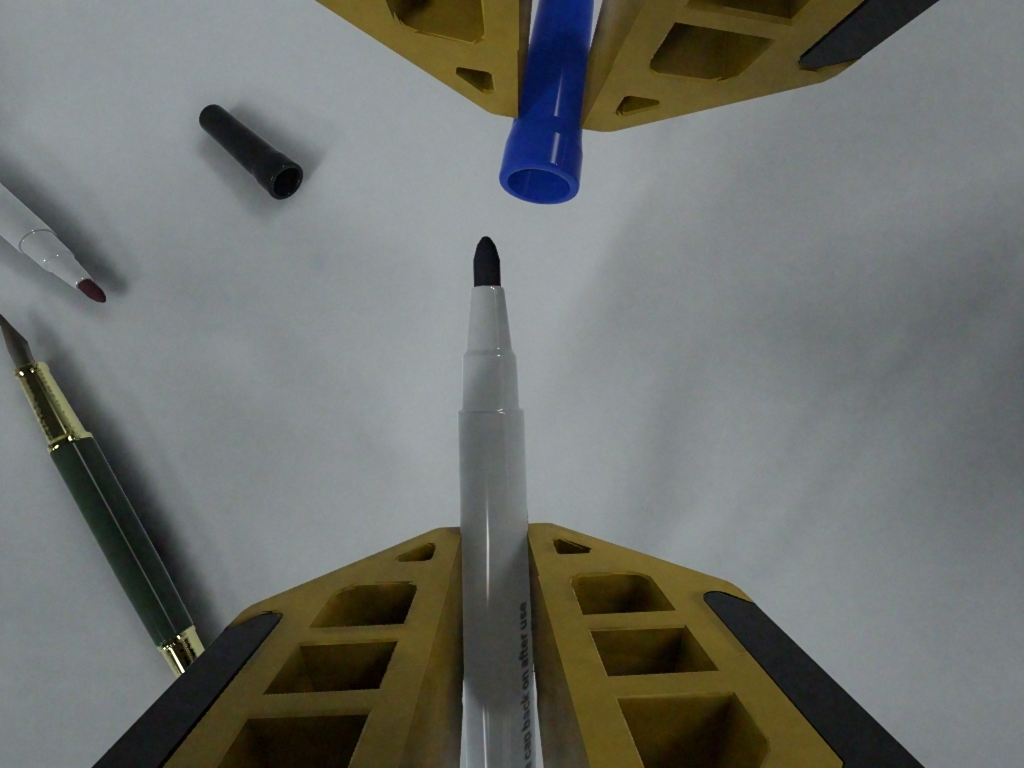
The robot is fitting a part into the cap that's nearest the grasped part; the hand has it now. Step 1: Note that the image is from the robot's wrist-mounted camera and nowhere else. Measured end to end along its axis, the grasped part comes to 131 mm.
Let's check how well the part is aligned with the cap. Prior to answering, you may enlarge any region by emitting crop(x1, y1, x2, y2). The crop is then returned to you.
crop(340, 130, 640, 430)
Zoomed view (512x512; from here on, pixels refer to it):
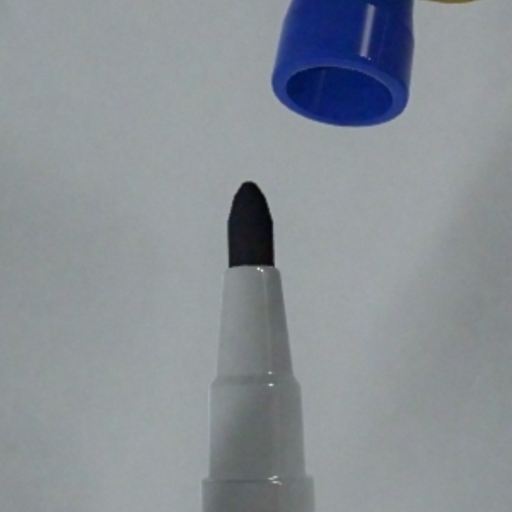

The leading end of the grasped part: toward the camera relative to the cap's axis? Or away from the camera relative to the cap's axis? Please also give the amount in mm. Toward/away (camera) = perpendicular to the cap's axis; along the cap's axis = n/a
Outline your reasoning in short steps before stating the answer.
Leading end at (248, 182), cap at (338, 96)
Gap along the axis ≈ 10.4 mm
Pushed straight in, it lands at (265, 82)
Its miss has a component of 1.1 px toward the camera
Scale that way ≈ 4.88 px/mm
Offset = 1.1 / 4.88 = 0.2 mm
Final answer: toward, 0.2 mm

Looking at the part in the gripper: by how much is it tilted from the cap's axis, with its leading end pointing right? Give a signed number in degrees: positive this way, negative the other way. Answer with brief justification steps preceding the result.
Leading end at (248, 182)
20 mm back along its center line: (255, 385)
If it were straight, that would be at (217, 381)
The difference has a component of 37.7 px right
At about 10.27 px/mm, that's 37.7 / 10.27 = 3.7 mm
Its tail end leans asin(3.7 / 20) = 11° that way, so its leading end points left
Final answer: -11

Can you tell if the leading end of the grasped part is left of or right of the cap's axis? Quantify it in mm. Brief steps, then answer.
Leading end at (248, 182), cap at (338, 96)
Gap along the axis ≈ 10.4 mm
Pushed straight in, it lands at (265, 82)
Its miss has a component of 75.3 px left
Scale that way ≈ 10.03 px/mm
Offset = 75.3 / 10.03 = 7.5 mm
Final answer: left, 7.5 mm

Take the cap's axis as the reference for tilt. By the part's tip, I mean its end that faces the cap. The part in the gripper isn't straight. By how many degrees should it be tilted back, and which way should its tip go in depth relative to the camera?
7°, tip away from the camera

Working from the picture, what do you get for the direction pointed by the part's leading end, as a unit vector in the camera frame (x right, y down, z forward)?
[-0.03, -1.00, -0.04]

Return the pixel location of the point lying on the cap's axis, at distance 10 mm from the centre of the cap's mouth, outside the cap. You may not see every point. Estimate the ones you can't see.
(324, 191)

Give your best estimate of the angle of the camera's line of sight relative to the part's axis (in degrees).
76 deg

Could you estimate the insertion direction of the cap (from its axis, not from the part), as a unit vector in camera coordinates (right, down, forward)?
[0.15, -0.98, 0.10]

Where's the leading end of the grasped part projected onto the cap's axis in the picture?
(323, 195)
